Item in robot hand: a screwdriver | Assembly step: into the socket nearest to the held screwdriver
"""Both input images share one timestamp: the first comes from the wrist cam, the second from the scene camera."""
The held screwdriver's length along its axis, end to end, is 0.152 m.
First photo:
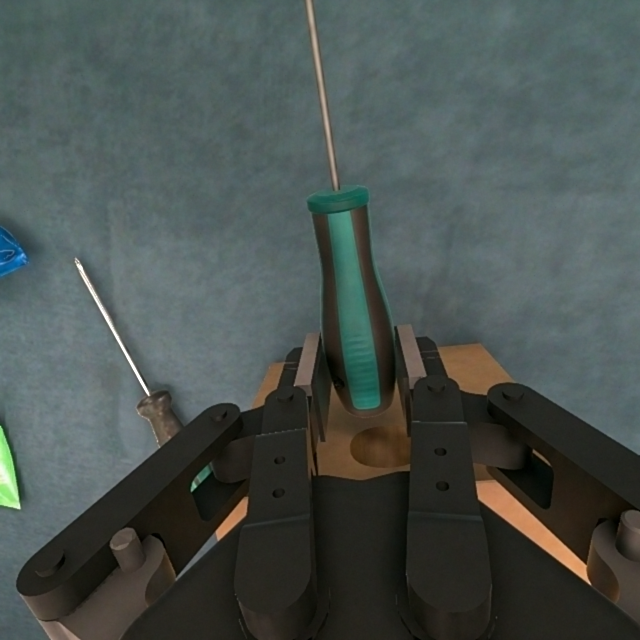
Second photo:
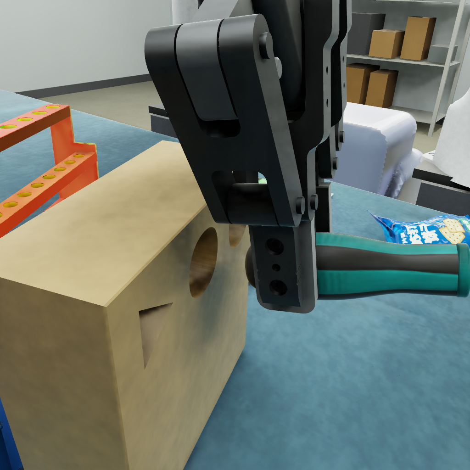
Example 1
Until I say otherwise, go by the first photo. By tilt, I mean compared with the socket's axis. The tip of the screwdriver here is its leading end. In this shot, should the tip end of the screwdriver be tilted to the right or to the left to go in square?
It should be tilted to the left.
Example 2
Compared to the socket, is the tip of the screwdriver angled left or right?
Right.
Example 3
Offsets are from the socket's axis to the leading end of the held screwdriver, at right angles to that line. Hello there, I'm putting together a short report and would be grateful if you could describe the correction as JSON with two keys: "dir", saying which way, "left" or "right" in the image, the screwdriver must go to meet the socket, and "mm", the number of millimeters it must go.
{"dir": "right", "mm": 5.6}
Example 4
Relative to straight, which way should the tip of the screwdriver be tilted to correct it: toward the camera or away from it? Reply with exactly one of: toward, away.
toward
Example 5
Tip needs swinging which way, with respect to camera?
Toward the camera.
